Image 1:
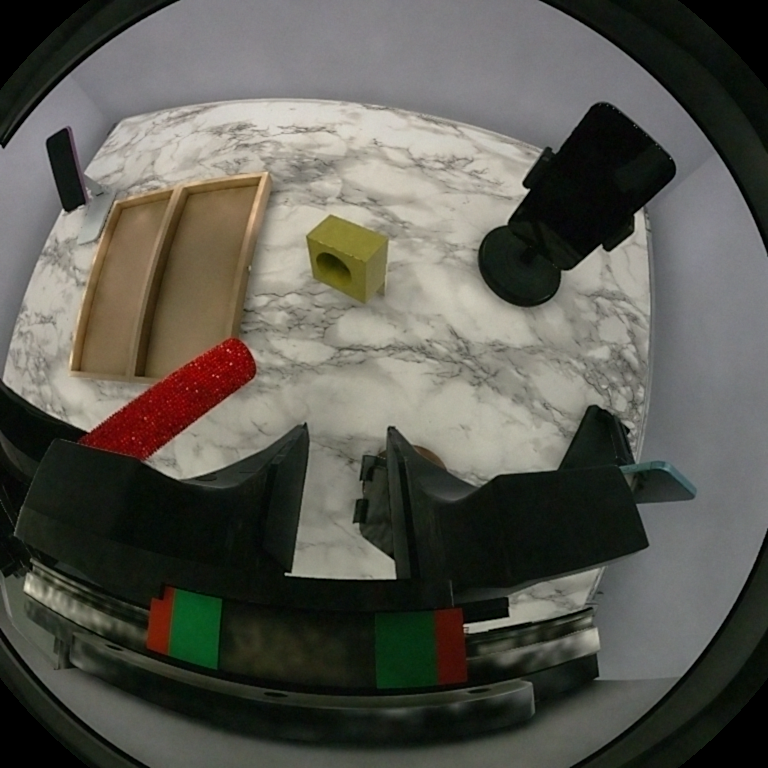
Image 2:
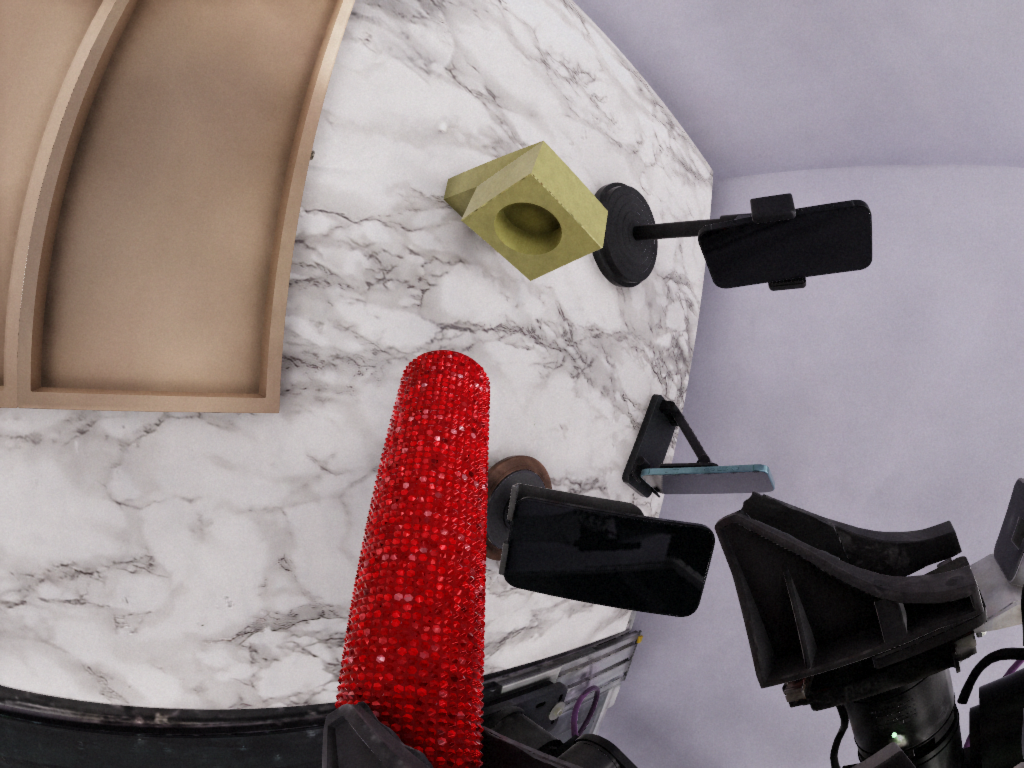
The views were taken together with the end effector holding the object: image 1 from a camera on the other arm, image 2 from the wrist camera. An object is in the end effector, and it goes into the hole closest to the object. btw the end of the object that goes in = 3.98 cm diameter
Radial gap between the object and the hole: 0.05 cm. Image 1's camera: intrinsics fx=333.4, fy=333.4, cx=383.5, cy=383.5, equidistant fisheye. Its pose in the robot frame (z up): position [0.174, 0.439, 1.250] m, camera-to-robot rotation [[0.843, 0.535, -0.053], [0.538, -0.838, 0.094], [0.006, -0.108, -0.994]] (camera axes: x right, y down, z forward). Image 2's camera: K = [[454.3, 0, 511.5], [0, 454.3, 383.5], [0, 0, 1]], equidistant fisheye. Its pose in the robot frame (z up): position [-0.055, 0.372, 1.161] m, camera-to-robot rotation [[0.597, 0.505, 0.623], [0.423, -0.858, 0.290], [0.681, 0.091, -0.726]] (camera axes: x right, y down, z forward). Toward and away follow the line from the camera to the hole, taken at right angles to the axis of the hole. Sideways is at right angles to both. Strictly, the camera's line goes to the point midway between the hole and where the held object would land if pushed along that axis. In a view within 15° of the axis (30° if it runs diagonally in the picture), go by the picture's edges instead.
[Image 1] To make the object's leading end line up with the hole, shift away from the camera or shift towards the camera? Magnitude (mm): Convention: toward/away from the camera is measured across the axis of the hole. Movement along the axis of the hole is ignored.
11.6 mm towards
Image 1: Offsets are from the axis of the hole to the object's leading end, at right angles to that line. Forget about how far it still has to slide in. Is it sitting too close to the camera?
No
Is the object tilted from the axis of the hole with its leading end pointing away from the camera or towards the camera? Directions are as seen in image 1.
Away
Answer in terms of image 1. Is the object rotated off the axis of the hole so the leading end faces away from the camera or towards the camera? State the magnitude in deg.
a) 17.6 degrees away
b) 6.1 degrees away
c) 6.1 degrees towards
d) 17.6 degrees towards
a
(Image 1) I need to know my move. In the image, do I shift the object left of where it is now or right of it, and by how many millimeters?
Right of it, 8.9 mm
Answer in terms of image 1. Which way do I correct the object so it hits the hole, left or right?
right
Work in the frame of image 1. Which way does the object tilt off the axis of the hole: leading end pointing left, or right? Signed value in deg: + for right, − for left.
16.1
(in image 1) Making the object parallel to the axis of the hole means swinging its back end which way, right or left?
Right
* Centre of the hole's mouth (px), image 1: (333, 269)
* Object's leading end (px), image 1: (242, 357)
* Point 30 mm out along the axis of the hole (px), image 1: (313, 291)
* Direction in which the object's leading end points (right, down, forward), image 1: [0.52, -0.52, 0.68]
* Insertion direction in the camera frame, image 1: [0.52, -0.78, 0.36]
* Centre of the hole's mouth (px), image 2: (527, 229)
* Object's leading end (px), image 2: (446, 382)
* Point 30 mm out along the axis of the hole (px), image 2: (516, 264)
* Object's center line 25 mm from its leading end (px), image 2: (440, 423)
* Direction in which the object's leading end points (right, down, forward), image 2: [-0.01, -0.66, 0.75]
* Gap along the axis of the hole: 112.2 mm
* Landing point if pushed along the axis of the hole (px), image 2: (505, 218)
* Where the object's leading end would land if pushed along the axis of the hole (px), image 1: (322, 267)
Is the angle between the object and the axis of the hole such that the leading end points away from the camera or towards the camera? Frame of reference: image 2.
Away
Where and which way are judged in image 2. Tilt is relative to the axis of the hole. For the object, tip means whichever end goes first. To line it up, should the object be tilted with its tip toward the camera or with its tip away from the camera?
Tilt it 22.4° with its tip toward the camera.
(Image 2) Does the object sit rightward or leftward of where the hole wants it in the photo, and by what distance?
Leftward, 14.3 mm
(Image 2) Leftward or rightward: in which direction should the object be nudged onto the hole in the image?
Rightward
